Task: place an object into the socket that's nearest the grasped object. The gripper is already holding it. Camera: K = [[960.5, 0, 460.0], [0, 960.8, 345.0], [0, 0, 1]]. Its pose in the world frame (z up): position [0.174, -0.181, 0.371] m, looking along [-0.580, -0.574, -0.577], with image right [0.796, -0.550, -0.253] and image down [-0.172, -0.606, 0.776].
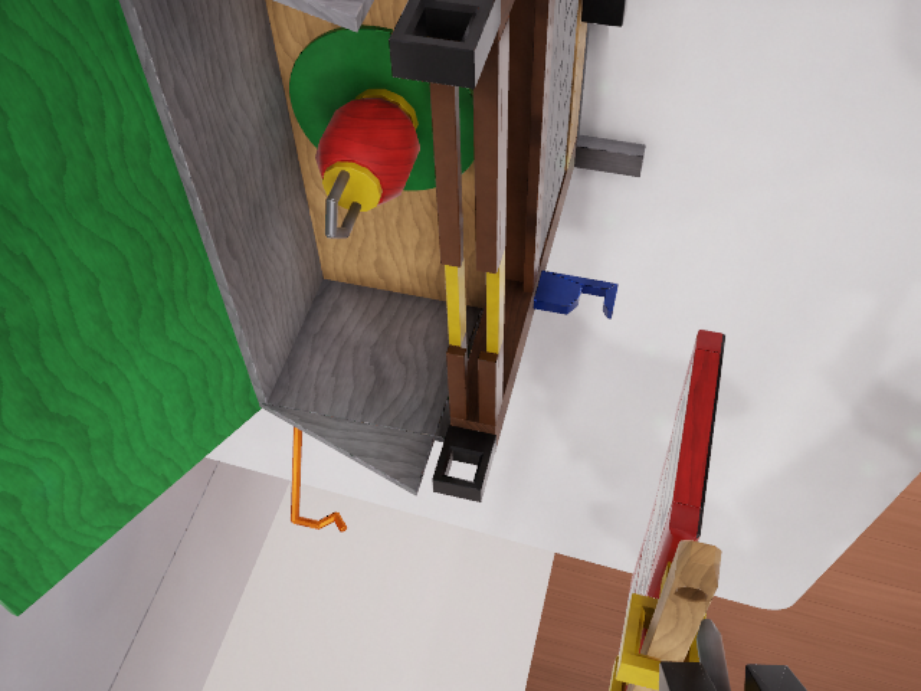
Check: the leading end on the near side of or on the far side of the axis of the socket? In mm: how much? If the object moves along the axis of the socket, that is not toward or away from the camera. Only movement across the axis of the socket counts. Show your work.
Leading end at [706, 620], socket at [691, 594]
Gap along the axis ≈ 3.3 mm
Pushed straight in, it lands at [707, 605]
Its miss has a component of 8.4 px to the far side
Scale that way ≈ 1.94 px/mm
Offset = 8.4 / 1.94 = 4.3 mm
Answer: 4.3 mm to the far side

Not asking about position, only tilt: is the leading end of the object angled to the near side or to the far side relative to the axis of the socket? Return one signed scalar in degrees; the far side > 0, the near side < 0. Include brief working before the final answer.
Leading end at [706, 620]
10 mm back along its center line: [713, 663]
If it were straight, that would be at [700, 665]
The difference has a component of 2.1 px to the near side
At about 1.77 px/mm, that's 2.1 / 1.77 = 1.2 mm
Its tail end leans asin(1.2 / 10) = 7° that way, so its leading end points to the far side
Answer: 7

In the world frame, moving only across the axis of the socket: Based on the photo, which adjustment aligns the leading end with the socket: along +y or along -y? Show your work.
Move right ≈ -3.6 mm, along [0.90, -0.44, 0.00]
Move to the far side ≈ -4.3 mm, along [-0.44, -0.90, 0.00]
y: -3.6 × -0.44 + -4.3 × -0.9 = 5.5 mm
Answer: +y

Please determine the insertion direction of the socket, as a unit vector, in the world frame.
[0.00, 0.00, -1.00]

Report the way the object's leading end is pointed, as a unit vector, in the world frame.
[-0.26, 0.00, -0.96]

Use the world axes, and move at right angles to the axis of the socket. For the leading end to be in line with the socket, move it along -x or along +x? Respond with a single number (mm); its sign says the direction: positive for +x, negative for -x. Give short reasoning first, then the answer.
Move right ≈ -3.6 mm, along [0.90, -0.44, 0.00]
Move to the far side ≈ -4.3 mm, along [-0.44, -0.90, 0.00]
x: -3.6 × 0.9 + -4.3 × -0.44 = -1.3 mm
Answer: -1.3

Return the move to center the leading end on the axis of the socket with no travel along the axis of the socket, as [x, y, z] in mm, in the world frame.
[-1.3, 5.5, 0.0]

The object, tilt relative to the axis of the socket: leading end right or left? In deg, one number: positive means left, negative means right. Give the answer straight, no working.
14

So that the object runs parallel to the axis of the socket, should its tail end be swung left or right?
Left
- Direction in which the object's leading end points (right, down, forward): [0.04, -0.70, 0.71]
